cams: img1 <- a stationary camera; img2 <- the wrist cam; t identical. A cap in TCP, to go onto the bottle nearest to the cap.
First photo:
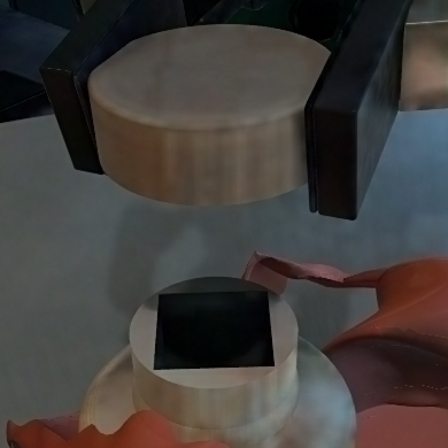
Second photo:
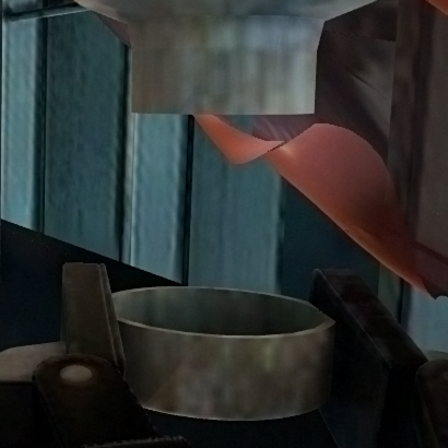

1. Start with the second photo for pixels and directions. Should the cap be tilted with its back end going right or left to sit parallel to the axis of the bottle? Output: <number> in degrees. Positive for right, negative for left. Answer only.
1

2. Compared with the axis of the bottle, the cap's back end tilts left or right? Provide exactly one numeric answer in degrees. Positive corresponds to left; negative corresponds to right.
1

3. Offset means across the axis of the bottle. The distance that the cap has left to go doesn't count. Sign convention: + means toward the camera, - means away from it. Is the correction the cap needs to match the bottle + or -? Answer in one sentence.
The correction is -.

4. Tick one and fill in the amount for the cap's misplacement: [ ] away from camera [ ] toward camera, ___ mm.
Toward camera, 9.6 mm

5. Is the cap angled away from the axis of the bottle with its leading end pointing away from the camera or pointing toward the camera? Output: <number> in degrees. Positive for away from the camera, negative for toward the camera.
1

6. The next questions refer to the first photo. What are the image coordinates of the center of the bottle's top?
(213, 328)

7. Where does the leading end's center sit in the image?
(217, 142)

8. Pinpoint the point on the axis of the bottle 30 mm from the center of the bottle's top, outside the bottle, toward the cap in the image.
(207, 186)

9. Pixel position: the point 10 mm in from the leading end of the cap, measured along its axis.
(214, 85)

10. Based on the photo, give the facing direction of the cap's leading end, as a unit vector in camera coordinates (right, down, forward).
[0.04, 0.77, 0.63]

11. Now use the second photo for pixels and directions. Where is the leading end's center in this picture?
(213, 309)

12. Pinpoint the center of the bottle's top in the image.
(221, 112)

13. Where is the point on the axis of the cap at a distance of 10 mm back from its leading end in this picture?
(210, 366)

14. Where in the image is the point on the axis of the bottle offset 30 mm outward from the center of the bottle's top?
(216, 283)

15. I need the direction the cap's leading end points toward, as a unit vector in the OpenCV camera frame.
[0.02, -0.99, -0.14]

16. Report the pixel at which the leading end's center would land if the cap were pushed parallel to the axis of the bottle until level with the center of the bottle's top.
(219, 113)

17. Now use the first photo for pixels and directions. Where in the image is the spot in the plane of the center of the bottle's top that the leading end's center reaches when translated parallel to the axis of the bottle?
(222, 295)

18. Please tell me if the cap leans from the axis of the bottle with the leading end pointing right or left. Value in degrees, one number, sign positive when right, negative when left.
1

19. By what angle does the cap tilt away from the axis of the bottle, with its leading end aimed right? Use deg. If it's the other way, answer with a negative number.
1
